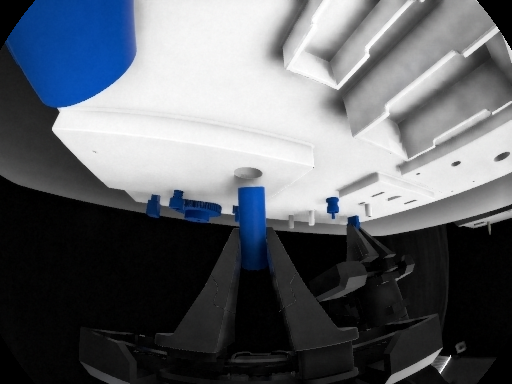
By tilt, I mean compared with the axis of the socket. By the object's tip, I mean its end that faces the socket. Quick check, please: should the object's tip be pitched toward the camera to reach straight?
No
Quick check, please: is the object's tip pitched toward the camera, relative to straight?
Yes
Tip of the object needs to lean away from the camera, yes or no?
Yes
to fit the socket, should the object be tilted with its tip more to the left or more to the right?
right
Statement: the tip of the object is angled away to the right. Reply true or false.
false
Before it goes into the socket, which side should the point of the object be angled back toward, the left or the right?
It should be angled back toward the right.
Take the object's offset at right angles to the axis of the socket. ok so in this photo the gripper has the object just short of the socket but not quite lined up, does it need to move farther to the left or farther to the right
farther to the left
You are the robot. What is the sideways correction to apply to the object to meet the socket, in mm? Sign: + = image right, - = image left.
-2.3 mm
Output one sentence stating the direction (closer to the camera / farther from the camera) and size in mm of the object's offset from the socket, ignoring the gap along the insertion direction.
The object is 4.1 mm farther from the camera.
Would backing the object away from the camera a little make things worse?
Yes
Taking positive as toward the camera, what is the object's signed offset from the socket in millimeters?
-4.1 mm
